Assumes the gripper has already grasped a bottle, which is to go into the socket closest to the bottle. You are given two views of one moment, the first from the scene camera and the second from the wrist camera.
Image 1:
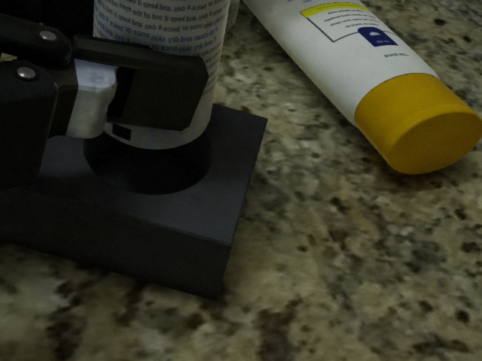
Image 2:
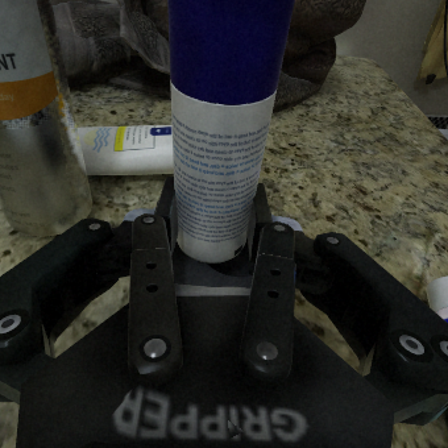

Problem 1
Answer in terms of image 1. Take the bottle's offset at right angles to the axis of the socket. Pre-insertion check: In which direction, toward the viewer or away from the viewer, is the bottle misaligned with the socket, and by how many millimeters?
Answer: Away from the viewer, 13.6 mm
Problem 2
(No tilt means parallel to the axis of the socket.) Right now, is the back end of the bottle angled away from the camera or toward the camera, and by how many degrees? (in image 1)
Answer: Away from the camera, 3.0 degrees
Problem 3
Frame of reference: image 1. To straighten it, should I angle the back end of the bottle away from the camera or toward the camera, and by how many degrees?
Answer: Toward the camera, 3.0 degrees
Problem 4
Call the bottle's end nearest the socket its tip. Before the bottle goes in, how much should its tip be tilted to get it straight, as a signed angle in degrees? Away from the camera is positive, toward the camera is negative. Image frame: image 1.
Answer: +3.0°
